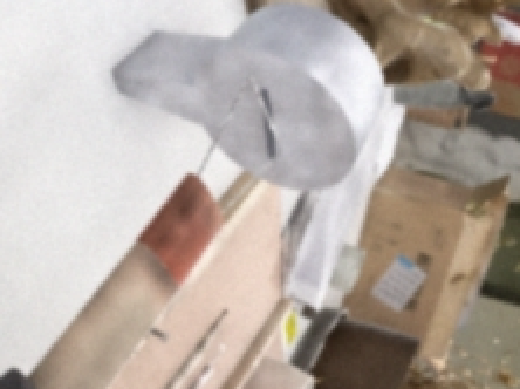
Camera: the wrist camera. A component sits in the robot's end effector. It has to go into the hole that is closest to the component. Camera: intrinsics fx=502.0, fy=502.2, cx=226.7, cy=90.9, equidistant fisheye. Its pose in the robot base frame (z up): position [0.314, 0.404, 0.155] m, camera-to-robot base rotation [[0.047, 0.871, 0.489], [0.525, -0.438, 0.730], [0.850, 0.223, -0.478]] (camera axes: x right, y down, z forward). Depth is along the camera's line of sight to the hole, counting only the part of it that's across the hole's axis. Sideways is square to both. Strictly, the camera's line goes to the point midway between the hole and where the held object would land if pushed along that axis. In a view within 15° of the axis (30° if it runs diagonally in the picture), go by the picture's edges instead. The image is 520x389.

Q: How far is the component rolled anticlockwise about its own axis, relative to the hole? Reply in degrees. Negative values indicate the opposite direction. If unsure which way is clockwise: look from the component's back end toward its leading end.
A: 14
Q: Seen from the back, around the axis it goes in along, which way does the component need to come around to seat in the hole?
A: Clockwise
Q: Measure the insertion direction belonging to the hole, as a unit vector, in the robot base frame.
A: [-0.19, 0.98, 0.00]
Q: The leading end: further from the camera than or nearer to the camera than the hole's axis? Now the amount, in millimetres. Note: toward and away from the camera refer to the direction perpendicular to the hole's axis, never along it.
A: 11.9 mm nearer
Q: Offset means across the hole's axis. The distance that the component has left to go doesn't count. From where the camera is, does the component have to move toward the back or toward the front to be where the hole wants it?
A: back
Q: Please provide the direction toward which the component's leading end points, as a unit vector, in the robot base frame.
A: [-0.20, 0.98, 0.00]
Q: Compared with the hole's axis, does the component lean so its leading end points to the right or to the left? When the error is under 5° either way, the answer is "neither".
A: neither
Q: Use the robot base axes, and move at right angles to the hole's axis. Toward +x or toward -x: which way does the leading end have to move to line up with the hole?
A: +x
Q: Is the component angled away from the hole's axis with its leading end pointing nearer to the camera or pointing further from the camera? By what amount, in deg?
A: 1° nearer
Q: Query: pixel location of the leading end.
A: (267, 114)
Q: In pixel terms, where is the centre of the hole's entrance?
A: (269, 127)
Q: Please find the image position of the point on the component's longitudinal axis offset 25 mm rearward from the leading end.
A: (238, 154)
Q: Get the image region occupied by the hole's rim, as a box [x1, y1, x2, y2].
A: [260, 87, 275, 162]
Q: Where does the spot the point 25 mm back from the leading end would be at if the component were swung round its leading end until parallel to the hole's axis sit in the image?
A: (238, 154)
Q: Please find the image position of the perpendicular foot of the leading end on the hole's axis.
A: (265, 133)
